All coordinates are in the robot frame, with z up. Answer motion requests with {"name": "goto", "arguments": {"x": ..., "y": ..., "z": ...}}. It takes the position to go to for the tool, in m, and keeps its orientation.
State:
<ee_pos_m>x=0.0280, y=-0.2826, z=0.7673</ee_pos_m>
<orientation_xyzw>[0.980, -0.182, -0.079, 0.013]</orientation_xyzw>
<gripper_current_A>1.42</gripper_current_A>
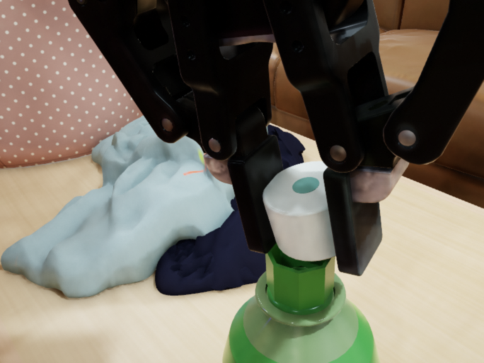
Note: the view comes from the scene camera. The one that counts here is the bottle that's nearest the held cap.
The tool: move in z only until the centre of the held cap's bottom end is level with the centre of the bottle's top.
{"name": "goto", "arguments": {"x": 0.0280, "y": -0.2826, "z": 0.7614}}

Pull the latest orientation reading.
[0.980, -0.182, -0.079, 0.013]
